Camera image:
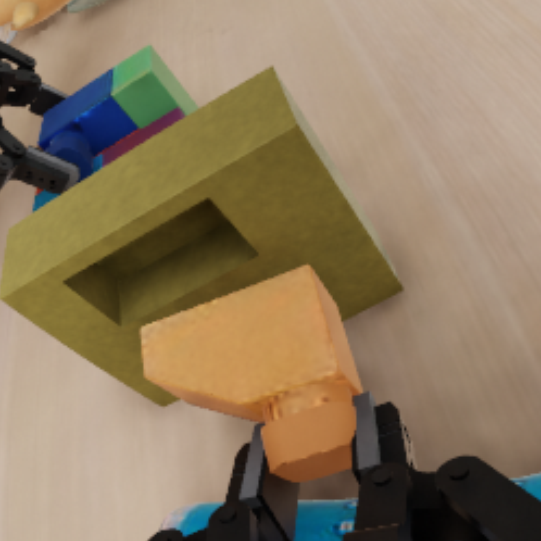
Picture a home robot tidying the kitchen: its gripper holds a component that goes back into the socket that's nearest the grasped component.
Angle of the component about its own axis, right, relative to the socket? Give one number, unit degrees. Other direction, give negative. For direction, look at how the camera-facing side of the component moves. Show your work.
Across its leading end, its midline runs from (162, 344) to (323, 284)
Matched to the socket, that would run from (166, 347) to (320, 280)
So it's rolled about 6° right
Answer: +6

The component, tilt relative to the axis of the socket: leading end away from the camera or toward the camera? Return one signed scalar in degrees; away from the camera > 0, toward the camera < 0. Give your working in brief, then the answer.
Leading end at (240, 316)
50 mm back along its center line: (270, 456)
If it were straight, that would be at (271, 447)
The difference has a component of 9.8 px away from the camera
At about 1.4 px/mm, that's 9.8 / 1.4 = 7.0 mm
Its tail end leans asin(7.0 / 50) = 8° that way, so its leading end points toward the camera
Answer: -8

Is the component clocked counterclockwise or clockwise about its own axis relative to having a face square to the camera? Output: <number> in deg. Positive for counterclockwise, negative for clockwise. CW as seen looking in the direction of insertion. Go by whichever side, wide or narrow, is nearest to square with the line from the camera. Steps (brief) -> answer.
Across its leading end, its midline runs from (162, 344) to (323, 284)
Square to the camera, that would run from (152, 332) to (327, 298)
So it's rolled about 18° counterclockwise
Answer: +18

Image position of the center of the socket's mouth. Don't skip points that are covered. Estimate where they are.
(160, 269)

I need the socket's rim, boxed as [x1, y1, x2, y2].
[61, 197, 259, 327]

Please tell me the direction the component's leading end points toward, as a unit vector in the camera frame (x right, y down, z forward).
[-0.23, -0.72, 0.65]

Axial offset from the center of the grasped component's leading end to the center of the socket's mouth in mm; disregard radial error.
26.6 mm

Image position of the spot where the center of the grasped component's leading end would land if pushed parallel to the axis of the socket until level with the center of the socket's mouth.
(227, 260)

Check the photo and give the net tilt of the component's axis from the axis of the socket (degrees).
8
